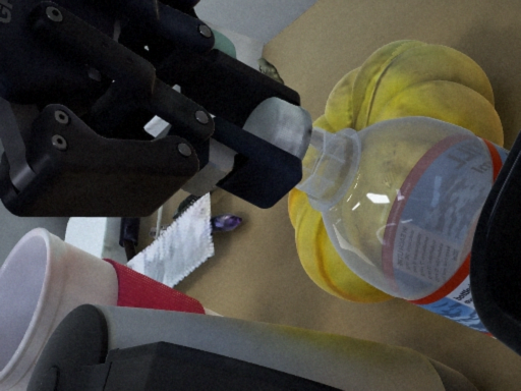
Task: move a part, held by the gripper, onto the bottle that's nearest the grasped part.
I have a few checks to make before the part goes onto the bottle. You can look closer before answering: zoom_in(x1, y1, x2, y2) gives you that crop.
zoom_in(220, 90, 340, 210)
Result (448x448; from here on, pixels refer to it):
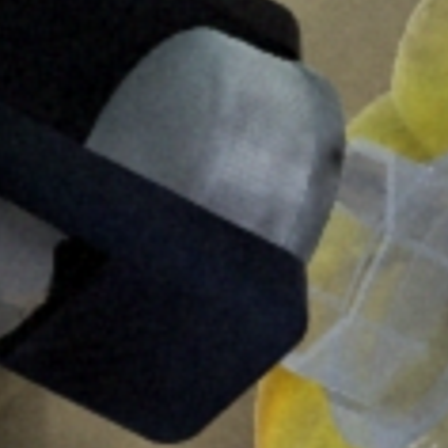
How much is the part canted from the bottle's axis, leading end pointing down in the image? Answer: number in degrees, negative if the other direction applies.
+1
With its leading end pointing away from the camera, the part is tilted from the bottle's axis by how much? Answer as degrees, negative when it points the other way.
+2
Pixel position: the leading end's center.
[252, 217]
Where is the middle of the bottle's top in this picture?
[325, 252]
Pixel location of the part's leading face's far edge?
[189, 188]
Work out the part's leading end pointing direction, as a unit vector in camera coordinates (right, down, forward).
[0.82, 0.37, 0.44]
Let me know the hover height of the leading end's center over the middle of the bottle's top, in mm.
8 mm
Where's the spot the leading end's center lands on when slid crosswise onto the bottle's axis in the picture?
[254, 220]
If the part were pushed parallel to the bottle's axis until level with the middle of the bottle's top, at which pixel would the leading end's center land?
[323, 249]
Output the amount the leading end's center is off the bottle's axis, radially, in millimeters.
1 mm
